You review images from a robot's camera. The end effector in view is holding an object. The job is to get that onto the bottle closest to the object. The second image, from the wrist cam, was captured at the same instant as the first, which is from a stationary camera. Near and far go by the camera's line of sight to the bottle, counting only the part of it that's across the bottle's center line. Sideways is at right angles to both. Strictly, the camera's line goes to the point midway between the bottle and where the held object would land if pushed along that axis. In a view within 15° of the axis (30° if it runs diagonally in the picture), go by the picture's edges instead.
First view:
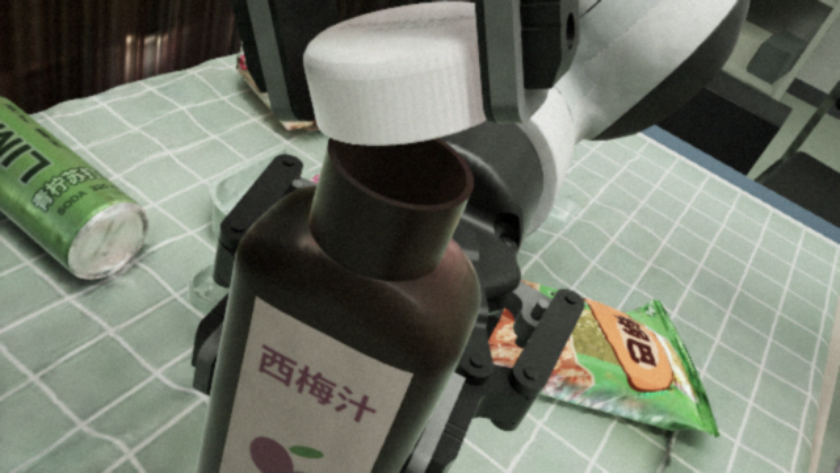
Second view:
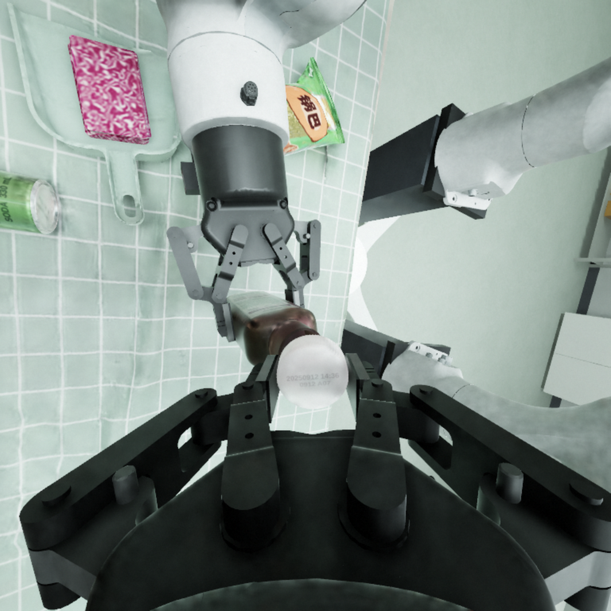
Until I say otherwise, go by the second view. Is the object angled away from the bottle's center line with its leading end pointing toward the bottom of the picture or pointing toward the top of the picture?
up

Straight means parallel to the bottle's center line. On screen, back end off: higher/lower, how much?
Lower, 21°

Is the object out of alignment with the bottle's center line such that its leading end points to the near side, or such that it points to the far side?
far side
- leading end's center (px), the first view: (414, 104)
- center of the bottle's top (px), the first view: (402, 161)
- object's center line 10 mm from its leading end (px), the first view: (406, 58)
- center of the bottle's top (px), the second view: (302, 352)
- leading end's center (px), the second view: (312, 365)
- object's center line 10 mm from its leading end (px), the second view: (312, 374)
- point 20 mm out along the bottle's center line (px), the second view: (316, 364)
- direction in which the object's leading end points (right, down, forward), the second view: [0.02, -0.26, 0.97]
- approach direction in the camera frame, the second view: [-0.44, -0.18, 0.88]
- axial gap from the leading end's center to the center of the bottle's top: 15.8 mm
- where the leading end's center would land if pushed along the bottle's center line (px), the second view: (301, 356)
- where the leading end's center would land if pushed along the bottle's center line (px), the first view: (394, 164)

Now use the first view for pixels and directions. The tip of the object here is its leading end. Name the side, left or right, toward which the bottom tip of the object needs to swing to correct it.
left

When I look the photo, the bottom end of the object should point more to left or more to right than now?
left
